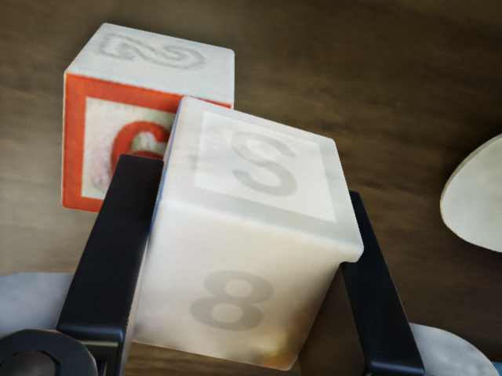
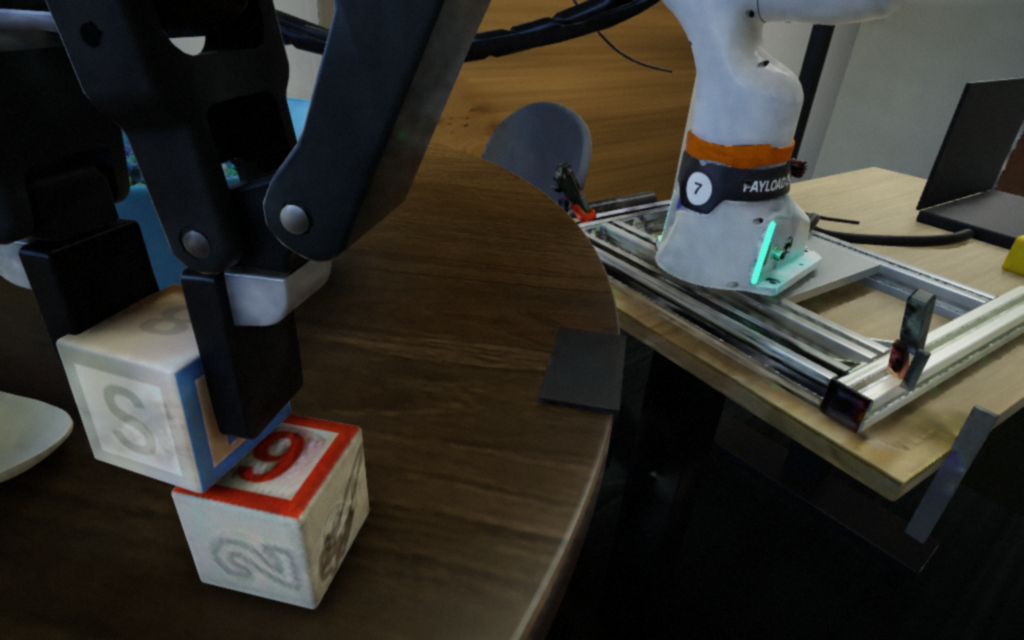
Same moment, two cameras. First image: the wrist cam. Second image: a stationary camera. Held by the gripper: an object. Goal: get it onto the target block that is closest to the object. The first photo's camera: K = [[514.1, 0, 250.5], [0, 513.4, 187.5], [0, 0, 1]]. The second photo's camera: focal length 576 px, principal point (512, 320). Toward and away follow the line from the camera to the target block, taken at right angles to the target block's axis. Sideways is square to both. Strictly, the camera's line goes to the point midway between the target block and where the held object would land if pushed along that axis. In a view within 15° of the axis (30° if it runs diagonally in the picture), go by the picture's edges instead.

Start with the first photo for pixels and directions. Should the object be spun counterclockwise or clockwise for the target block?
Counterclockwise
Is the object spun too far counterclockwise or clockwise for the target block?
Clockwise
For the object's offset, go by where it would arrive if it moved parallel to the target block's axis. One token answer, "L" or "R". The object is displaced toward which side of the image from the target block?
R
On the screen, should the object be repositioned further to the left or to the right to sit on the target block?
It should be repositioned further to the left.
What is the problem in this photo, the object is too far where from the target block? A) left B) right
B
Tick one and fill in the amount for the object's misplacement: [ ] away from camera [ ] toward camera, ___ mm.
Away from camera, 1.0 mm
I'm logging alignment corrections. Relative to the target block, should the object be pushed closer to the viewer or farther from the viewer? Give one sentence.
It should be pushed closer to the viewer.
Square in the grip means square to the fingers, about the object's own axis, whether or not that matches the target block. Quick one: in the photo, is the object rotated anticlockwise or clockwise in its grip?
It's rotated clockwise in its grip.
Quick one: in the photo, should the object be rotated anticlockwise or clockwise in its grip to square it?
It should be rotated anticlockwise in its grip.
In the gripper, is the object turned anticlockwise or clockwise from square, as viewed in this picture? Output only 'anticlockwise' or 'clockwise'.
clockwise
